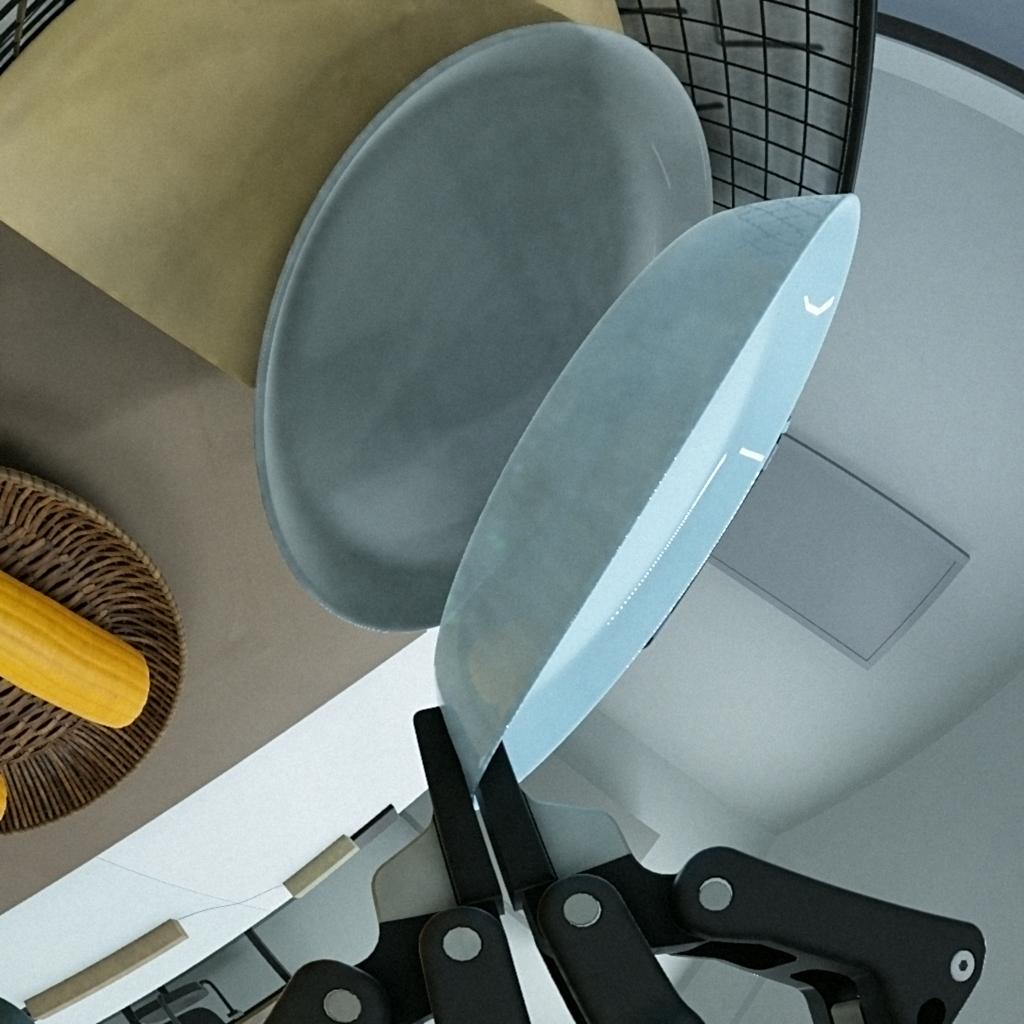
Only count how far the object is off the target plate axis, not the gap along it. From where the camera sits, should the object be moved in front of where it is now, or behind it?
in front
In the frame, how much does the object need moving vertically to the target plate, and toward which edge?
20.1 mm, toward the top edge
